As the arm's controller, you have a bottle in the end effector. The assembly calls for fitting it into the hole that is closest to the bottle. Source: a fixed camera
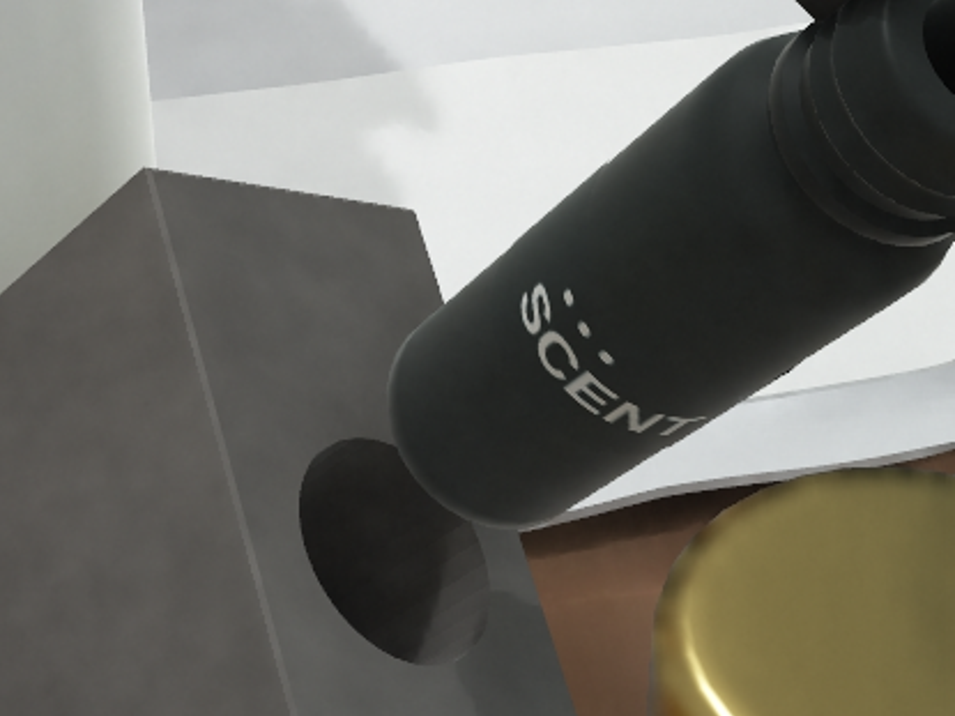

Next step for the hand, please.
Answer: Tilt the bottle's rear end 19.0° away from the camera, pivoting on its leading end. Move the bottle 5.8 mm down in the image and 6.9 mm towards the camera. Then slide it straight in.
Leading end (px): (486, 422)
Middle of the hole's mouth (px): (397, 548)
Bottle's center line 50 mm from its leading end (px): (753, 223)
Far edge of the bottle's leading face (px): (565, 370)
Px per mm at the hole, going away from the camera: 6.4
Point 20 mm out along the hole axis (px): (529, 464)
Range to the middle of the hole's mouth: 25.0 cm
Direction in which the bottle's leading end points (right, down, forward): [-0.35, 0.39, 0.85]
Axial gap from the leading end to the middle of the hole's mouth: 13.3 mm
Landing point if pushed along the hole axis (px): (402, 478)
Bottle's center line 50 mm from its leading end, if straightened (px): (864, 171)
